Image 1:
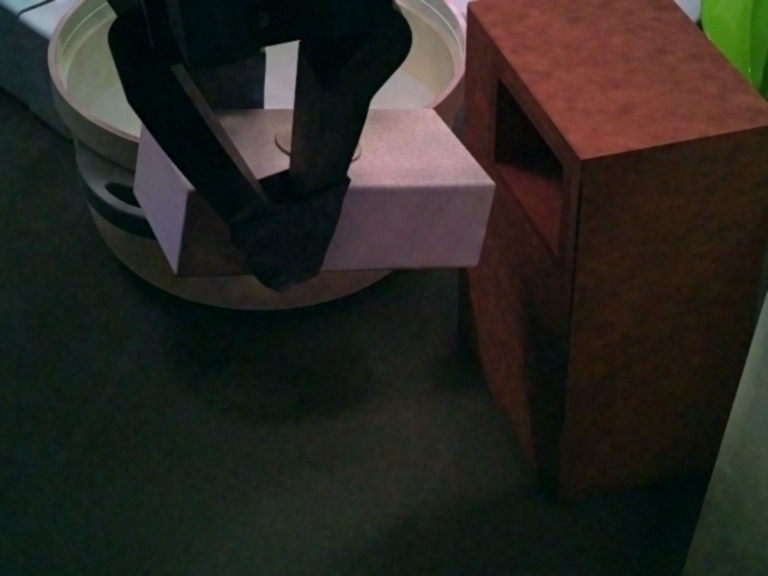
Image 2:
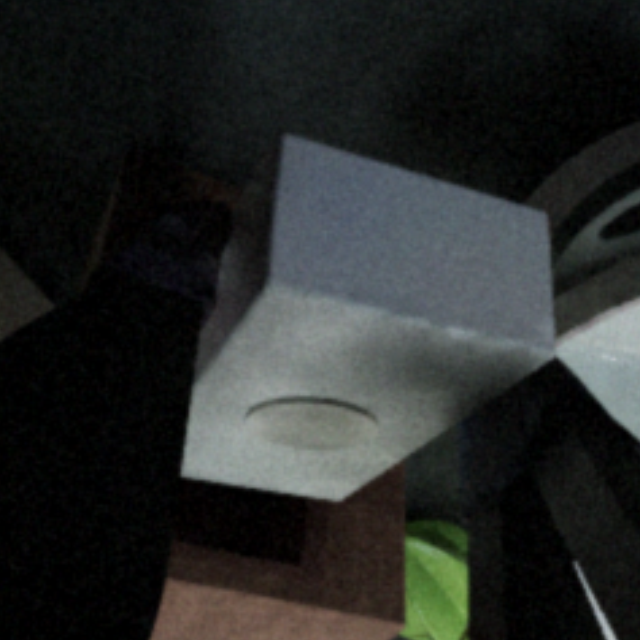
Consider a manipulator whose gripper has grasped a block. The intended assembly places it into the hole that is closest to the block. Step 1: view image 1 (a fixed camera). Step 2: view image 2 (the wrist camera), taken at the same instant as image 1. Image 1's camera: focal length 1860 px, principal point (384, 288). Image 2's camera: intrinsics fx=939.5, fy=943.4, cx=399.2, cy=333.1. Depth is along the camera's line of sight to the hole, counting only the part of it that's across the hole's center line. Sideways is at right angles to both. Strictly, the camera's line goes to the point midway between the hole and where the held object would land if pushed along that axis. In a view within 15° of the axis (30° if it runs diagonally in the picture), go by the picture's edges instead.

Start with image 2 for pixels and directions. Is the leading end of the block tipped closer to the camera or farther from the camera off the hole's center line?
farther

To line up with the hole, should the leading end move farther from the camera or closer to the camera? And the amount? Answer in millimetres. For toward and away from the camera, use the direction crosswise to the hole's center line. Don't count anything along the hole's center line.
closer, 3.7 mm

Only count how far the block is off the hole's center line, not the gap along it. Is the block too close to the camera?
No.

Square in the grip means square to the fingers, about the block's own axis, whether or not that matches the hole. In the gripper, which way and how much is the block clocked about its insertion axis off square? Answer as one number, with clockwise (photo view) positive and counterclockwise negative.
-7°

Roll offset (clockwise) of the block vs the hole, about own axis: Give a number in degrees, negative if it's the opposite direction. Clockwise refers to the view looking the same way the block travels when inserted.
-4
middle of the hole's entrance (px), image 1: (527, 164)
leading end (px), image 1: (456, 186)
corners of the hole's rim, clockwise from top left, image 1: (497, 75), (563, 166), (557, 256), (493, 161)
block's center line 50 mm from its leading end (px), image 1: (253, 189)
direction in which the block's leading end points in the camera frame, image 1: [0.92, -0.04, 0.39]
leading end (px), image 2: (247, 429)
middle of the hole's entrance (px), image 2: (208, 486)
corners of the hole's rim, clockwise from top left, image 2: (113, 405), (309, 456), (303, 567), (87, 522)
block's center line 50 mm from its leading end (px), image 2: (352, 317)
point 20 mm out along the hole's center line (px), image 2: (244, 436)
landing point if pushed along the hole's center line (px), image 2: (216, 472)
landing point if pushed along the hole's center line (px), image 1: (524, 173)
